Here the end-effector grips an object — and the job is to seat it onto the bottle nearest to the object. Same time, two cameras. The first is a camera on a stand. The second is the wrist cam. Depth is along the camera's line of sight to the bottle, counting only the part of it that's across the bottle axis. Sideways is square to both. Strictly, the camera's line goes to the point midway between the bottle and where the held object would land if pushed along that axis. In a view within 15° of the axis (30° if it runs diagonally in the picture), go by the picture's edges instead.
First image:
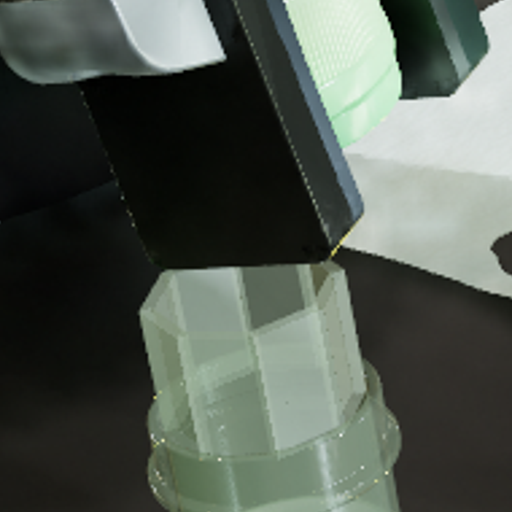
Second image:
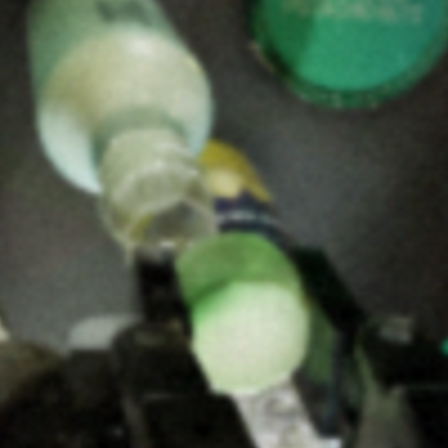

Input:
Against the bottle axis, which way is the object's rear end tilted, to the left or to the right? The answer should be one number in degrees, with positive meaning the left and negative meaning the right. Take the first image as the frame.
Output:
+7
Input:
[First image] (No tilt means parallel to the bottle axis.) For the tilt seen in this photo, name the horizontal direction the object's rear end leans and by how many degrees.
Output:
Left, 7°
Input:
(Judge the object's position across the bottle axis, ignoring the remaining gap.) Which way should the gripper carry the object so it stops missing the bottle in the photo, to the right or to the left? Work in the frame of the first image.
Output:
It should carry it to the left.
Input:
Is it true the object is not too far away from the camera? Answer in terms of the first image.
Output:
No
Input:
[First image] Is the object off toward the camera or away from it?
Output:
away
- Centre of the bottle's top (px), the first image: (241, 290)
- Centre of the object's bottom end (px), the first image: (282, 116)
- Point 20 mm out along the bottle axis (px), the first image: (206, 112)
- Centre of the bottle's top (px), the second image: (171, 239)
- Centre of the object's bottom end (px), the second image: (229, 290)
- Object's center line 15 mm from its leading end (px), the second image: (243, 330)
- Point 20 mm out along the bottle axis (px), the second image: (190, 294)
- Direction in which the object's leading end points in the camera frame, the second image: [-0.01, -0.41, 0.91]
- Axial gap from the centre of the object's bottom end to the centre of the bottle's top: 15 mm
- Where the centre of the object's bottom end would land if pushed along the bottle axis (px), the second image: (211, 250)
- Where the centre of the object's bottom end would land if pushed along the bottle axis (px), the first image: (307, 251)
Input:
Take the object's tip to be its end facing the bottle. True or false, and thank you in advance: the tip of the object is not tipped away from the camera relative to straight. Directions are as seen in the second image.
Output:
False
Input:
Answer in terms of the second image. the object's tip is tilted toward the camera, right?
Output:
no
